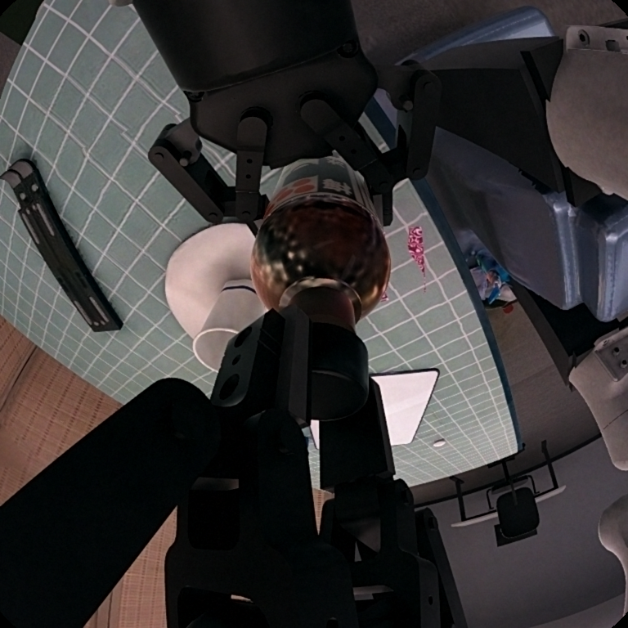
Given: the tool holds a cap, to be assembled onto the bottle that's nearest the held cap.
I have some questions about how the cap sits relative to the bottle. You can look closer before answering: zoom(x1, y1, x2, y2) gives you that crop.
zoom(230, 270, 400, 440)
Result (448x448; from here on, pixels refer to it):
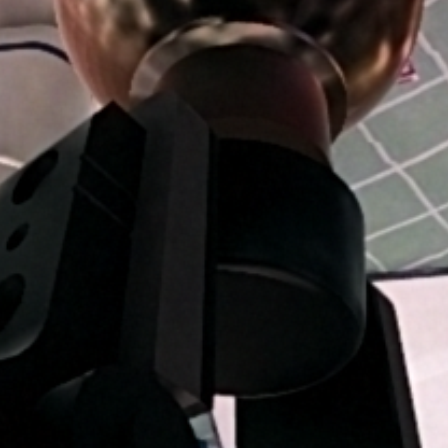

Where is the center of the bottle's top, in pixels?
(237, 187)

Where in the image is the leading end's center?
(239, 226)

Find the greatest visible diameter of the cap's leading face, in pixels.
249

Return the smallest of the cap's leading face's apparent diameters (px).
160

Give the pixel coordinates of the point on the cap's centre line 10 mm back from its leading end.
(232, 292)

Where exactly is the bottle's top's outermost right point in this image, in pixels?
(335, 187)

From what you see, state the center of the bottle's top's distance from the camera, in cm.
10.1 cm

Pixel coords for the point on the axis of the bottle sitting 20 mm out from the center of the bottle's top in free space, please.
(236, 320)

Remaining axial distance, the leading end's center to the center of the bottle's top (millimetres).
6.3 mm

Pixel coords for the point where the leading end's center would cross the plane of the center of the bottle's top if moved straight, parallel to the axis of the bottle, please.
(240, 188)

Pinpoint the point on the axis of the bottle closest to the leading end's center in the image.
(237, 225)

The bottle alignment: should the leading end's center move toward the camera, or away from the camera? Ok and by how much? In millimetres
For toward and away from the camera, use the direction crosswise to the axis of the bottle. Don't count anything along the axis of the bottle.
0.2 mm toward

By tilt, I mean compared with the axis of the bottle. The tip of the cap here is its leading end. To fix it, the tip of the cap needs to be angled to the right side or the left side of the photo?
It needs to be angled to the left side.

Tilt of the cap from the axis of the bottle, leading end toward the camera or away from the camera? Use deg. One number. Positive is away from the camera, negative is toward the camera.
1
